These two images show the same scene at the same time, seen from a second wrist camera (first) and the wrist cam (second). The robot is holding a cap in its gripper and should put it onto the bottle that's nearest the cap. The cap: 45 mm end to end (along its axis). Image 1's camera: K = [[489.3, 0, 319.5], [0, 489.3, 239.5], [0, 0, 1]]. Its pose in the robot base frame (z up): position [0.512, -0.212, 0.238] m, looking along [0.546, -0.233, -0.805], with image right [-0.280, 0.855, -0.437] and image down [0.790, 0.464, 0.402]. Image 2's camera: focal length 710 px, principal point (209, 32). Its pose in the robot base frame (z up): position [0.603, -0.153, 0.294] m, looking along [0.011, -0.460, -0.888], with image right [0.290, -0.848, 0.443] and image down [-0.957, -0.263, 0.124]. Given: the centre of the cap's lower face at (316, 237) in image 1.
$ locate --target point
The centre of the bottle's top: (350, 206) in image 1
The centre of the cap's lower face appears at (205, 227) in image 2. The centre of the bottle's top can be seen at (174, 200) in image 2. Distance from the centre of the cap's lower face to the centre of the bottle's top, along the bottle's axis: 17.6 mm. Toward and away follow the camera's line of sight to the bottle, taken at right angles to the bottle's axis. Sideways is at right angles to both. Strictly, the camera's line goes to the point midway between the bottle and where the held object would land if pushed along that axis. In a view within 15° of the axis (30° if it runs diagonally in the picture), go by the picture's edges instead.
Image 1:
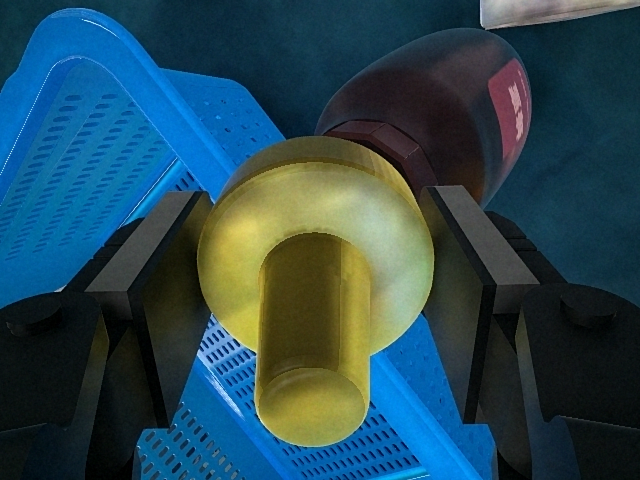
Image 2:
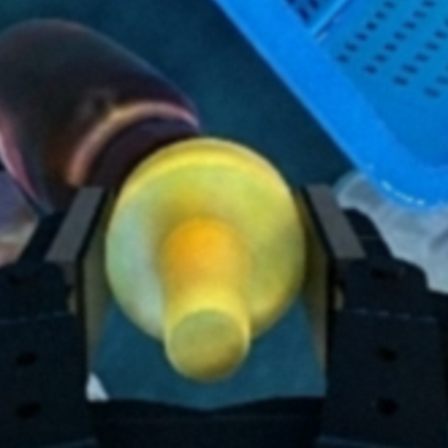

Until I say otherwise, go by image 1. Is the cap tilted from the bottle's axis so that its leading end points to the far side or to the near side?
Far side
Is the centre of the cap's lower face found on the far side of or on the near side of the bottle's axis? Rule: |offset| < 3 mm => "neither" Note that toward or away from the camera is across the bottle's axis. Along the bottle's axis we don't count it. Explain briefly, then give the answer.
Image 1: leading end at (316, 237), bottle at (350, 206)
Image 2: leading end at (205, 227), bottle at (174, 200)
Let g be the gap along the axis, d the offset away from image 1's camera, and s the offset downward in image 1
s ≈ 0.2 mm
In image 1 it looks 8.9 mm out along the axis: 0.52 g + 0.86 d = 8.9
In image 2 it looks 0.3 mm across the axis (down is positive): -1.0 d + 0.03 s = 0.3
Solving: g = 17.6 mm, d = -0.3 mm
=> neither
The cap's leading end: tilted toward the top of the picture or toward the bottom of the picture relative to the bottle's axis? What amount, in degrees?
18° up
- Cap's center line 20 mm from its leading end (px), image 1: (315, 293)
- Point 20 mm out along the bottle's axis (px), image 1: (309, 242)
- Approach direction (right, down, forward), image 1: [0.44, -0.40, 0.80]
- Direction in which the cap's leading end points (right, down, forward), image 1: [0.01, -0.44, 0.90]
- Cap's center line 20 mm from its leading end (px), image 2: (205, 271)
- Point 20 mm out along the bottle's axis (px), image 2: (211, 231)
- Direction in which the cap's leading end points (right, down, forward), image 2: [-0.01, -0.14, 0.99]
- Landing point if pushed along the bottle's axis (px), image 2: (173, 200)
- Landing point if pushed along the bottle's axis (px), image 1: (351, 206)
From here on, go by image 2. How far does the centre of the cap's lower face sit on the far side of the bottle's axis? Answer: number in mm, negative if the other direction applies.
-0.2
